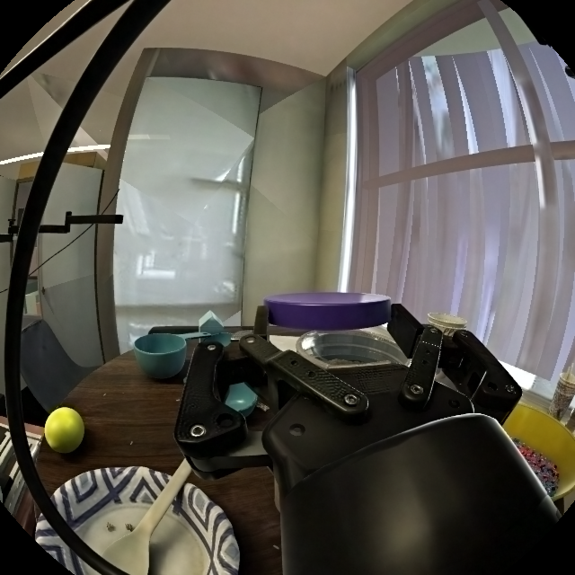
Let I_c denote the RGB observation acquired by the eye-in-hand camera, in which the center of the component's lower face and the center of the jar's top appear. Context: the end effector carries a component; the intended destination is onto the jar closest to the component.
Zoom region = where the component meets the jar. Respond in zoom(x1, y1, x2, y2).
zoom(160, 180, 470, 490)
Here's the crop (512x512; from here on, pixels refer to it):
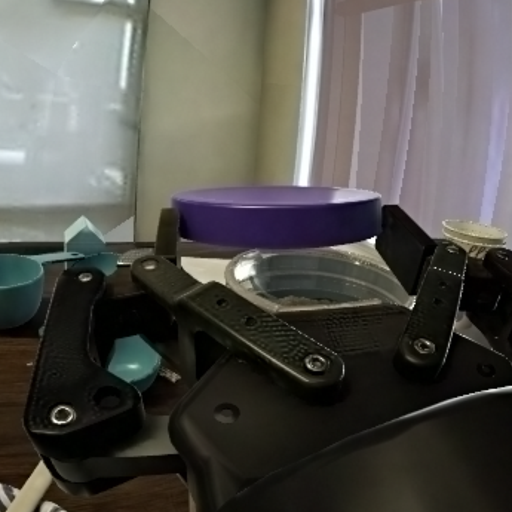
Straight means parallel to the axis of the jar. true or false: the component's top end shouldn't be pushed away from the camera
true
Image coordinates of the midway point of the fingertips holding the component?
[277, 213]
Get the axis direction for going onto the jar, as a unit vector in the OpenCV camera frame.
[-0.09, 0.99, 0.14]
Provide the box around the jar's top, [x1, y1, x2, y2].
[228, 245, 415, 317]
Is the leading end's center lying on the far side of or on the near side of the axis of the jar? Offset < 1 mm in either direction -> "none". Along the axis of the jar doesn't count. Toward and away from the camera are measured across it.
Far side
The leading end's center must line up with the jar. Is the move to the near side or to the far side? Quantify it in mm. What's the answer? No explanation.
Near side, 4.9 mm
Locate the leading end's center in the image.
[276, 225]
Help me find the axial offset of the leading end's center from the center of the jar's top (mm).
17.9 mm
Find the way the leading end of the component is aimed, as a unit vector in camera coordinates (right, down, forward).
[0.01, 1.00, 0.05]
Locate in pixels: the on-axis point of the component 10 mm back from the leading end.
[276, 203]
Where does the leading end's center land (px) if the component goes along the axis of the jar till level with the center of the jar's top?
[271, 263]
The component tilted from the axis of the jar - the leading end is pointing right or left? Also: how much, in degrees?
Right, 7°
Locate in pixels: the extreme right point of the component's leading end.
[381, 226]
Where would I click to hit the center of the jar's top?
[323, 274]
